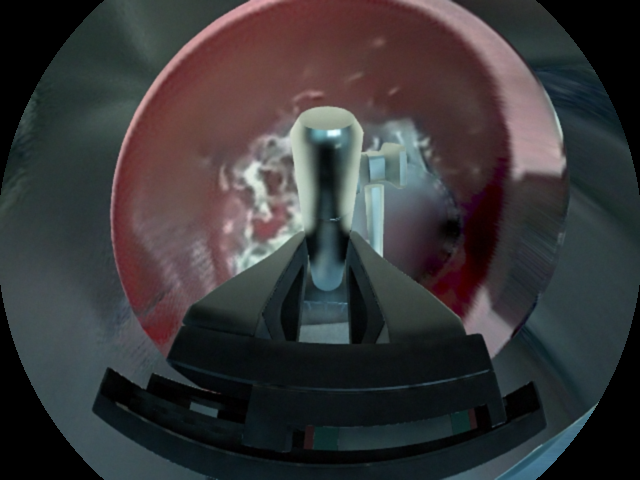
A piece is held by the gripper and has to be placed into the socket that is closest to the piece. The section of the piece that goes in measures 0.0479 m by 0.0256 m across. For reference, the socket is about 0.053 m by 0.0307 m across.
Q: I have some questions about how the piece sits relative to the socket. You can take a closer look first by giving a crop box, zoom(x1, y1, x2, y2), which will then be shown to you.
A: zoom(160, 90, 540, 470)
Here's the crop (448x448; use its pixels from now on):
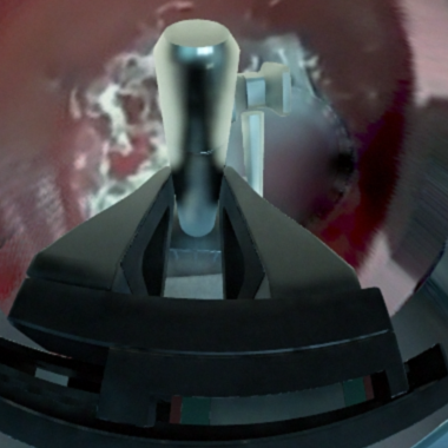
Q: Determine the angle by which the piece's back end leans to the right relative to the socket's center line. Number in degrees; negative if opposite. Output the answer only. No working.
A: -1
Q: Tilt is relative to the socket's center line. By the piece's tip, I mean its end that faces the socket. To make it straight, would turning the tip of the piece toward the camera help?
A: Yes
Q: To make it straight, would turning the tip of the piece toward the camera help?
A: Yes
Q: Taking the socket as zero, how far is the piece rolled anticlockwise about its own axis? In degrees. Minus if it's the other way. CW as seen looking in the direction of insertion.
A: -9
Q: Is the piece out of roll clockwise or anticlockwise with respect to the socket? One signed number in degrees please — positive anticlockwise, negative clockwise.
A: -9
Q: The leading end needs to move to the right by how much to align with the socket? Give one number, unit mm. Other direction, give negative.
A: 3.6
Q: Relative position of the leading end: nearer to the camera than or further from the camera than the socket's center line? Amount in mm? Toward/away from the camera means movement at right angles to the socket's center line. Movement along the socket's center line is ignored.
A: 0.3 mm further
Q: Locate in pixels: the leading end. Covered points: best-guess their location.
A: [197, 243]
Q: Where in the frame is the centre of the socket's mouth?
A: [201, 254]
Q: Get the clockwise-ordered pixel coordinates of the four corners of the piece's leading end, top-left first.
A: [163, 223], [233, 227], [233, 263], [158, 258]
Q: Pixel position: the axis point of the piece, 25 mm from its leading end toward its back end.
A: [197, 229]
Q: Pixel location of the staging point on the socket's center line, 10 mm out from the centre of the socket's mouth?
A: [201, 250]
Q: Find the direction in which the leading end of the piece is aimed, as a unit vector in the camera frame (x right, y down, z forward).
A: [0.03, 0.54, 0.84]
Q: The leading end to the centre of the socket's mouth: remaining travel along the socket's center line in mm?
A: Can't tell exactly from this far: about 7 to 27 mm. A closer look would settle it.
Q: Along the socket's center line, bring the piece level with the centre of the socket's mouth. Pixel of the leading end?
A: [196, 254]
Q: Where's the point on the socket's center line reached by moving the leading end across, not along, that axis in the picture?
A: [202, 244]
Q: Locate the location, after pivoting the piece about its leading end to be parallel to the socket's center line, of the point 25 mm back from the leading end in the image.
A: [198, 226]
